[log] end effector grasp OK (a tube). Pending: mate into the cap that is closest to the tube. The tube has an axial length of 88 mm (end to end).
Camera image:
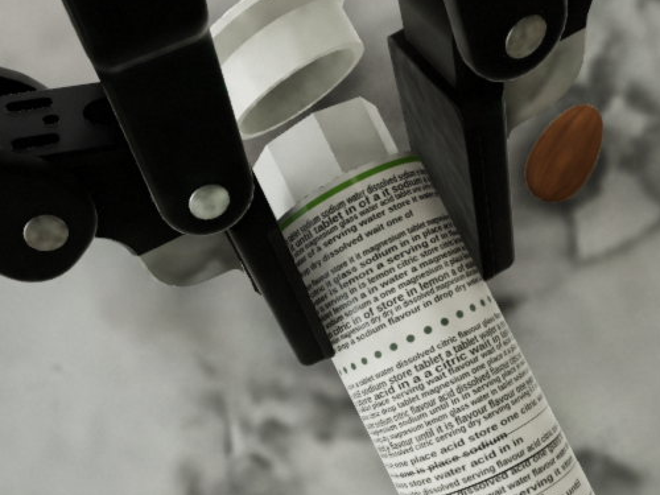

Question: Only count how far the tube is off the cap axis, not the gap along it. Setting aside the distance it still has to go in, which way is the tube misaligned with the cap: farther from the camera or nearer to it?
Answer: Nearer
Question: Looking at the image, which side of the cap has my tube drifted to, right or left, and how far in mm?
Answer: Left, 1.6 mm
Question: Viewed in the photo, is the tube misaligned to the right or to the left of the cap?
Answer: Left
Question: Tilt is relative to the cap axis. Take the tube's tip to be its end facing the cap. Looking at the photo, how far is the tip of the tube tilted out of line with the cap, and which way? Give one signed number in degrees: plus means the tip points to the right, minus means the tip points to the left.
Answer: 4°
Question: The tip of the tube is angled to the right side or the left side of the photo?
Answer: It is angled to the right side.
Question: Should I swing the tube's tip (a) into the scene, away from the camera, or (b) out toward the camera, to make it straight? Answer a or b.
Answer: b
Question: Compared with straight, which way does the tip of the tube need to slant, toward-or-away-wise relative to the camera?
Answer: Toward the camera
